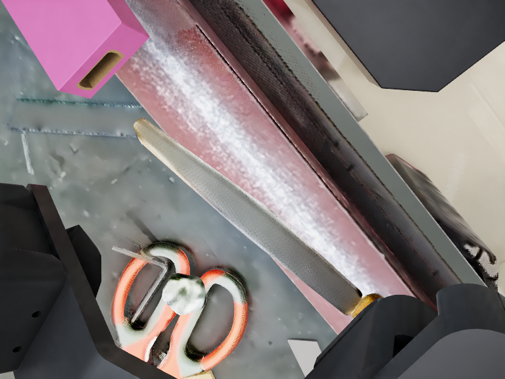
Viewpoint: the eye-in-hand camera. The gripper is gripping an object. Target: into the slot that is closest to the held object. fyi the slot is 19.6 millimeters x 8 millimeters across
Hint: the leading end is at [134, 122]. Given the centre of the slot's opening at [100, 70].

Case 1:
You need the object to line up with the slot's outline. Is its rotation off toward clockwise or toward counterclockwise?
It's off toward counterclockwise.
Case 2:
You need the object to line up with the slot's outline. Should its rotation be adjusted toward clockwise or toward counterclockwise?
It should be adjusted toward clockwise.
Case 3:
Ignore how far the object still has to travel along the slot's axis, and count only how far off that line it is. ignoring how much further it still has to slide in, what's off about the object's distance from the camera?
it's too far
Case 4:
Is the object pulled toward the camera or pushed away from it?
pushed
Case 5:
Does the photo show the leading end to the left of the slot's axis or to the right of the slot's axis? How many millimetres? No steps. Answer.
0.2 mm right
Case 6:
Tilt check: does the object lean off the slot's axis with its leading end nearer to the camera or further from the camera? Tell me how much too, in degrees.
1° further
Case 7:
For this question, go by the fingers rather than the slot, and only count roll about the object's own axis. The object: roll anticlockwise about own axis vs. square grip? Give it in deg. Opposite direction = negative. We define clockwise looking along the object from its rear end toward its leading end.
16
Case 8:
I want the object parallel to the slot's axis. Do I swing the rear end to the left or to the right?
left
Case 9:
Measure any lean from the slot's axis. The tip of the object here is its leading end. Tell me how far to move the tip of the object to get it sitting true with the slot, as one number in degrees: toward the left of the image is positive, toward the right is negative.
-16°
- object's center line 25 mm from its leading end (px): [182, 161]
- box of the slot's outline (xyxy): [77, 50, 123, 89]
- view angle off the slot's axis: 56°
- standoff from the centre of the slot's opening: 25.1 mm
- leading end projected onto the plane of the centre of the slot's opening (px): [102, 72]
